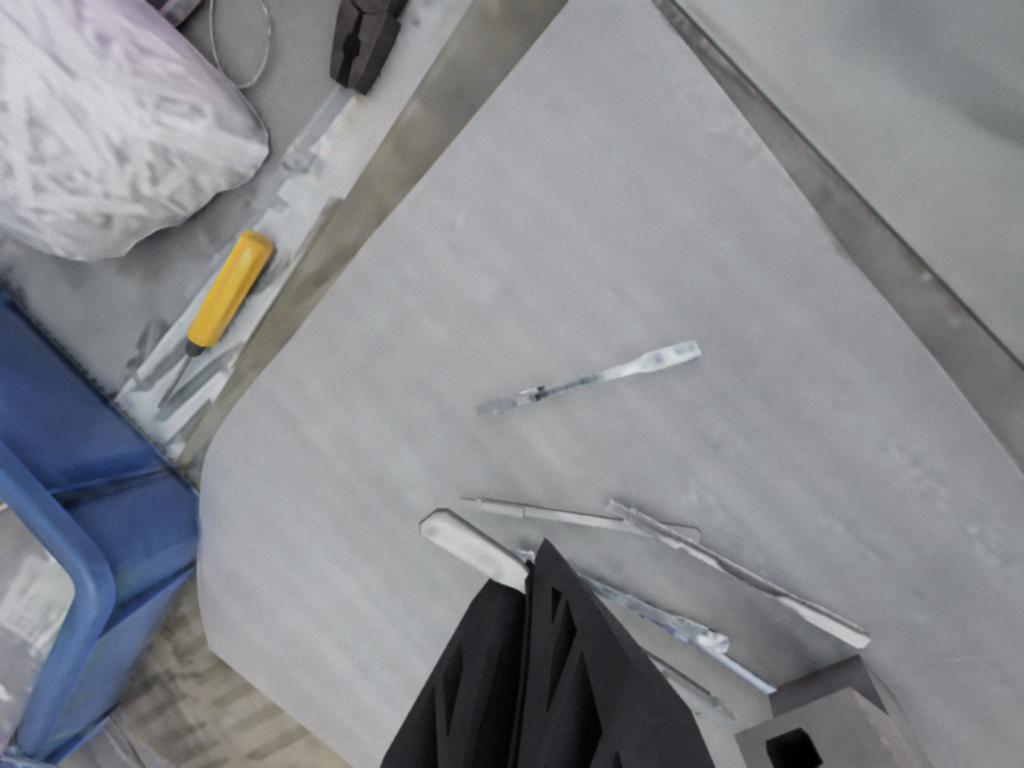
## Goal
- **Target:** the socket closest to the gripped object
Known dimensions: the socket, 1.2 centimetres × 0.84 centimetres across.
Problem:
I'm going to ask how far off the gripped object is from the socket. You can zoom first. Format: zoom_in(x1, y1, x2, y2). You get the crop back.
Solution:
zoom_in(650, 538, 880, 768)
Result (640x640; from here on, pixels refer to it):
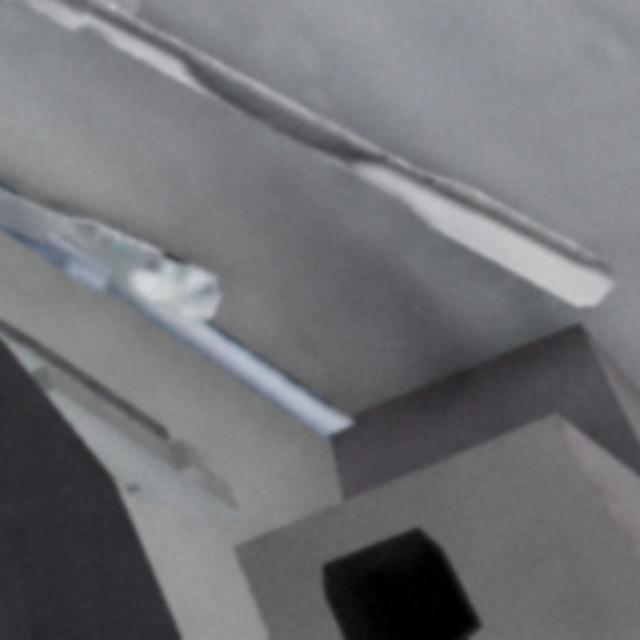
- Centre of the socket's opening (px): [395, 599]
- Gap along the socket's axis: 27.2 mm
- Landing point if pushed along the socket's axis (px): [340, 567]
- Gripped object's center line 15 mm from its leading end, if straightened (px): [137, 466]

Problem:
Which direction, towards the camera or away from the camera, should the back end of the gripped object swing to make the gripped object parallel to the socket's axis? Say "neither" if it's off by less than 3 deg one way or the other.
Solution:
Towards

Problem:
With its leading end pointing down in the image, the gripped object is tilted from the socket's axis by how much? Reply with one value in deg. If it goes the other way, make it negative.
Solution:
4

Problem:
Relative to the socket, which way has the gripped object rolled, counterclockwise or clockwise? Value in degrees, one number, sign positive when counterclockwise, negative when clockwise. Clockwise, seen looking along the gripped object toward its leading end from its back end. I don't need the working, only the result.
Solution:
1

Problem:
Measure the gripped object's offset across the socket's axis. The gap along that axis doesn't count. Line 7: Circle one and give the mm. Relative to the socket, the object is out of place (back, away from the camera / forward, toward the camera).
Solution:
Back, away from the camera, 5.4 mm

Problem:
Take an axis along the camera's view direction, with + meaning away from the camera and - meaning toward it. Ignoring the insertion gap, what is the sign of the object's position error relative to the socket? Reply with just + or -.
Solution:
+
